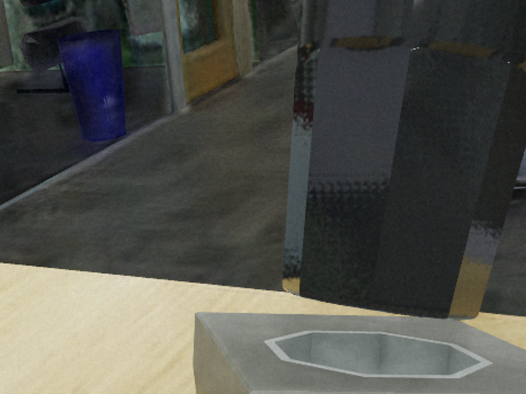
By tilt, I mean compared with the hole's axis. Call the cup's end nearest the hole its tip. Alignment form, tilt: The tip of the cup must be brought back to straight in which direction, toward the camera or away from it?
The tip must be brought back 5° away from the camera.
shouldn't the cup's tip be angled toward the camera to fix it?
no
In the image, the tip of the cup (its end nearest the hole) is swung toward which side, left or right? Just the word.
left
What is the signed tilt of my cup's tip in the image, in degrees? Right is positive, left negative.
-5°
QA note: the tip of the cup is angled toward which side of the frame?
Left
